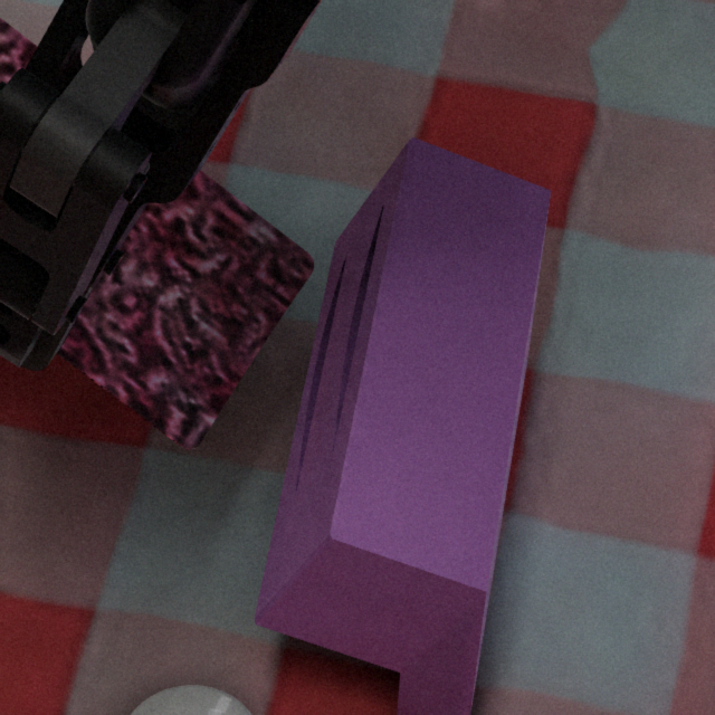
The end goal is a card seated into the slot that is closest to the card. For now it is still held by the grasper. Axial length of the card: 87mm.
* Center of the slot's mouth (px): (316, 378)
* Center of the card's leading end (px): (255, 358)
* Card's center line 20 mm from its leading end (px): (176, 299)
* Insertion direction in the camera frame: [0.92, 0.33, 0.22]
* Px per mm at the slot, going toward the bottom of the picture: 4.9
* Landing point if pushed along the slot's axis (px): (315, 380)
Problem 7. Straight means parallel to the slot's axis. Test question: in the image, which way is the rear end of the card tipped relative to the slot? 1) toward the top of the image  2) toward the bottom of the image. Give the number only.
1
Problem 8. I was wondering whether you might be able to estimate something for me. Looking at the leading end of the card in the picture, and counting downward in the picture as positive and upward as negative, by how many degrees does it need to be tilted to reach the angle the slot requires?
-17.4°
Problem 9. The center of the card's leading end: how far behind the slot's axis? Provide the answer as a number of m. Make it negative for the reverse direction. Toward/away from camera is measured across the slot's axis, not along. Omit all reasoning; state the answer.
0.0003
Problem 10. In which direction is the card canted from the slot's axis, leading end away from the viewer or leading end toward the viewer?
Toward
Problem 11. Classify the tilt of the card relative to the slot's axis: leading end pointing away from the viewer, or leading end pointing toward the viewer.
Toward
